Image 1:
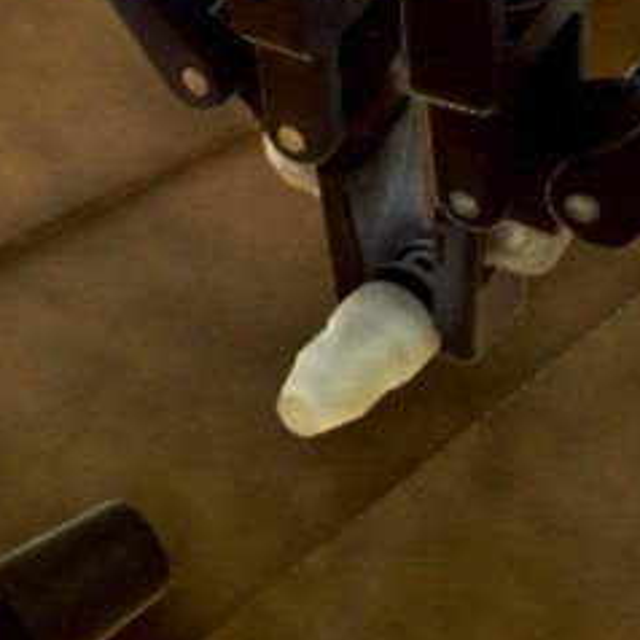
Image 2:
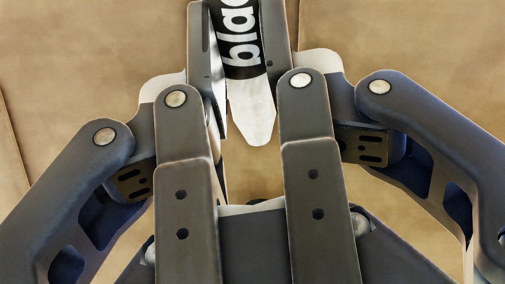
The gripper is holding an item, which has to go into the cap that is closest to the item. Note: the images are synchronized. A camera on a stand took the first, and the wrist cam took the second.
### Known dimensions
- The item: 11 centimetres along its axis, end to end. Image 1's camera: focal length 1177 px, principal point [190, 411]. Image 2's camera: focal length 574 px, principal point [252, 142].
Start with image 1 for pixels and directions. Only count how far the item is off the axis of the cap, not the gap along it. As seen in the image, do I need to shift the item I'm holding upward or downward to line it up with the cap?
downward
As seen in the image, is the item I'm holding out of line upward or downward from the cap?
upward
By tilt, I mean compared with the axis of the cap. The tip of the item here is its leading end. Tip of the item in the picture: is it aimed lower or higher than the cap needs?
lower
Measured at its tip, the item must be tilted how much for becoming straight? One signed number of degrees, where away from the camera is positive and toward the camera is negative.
+5°
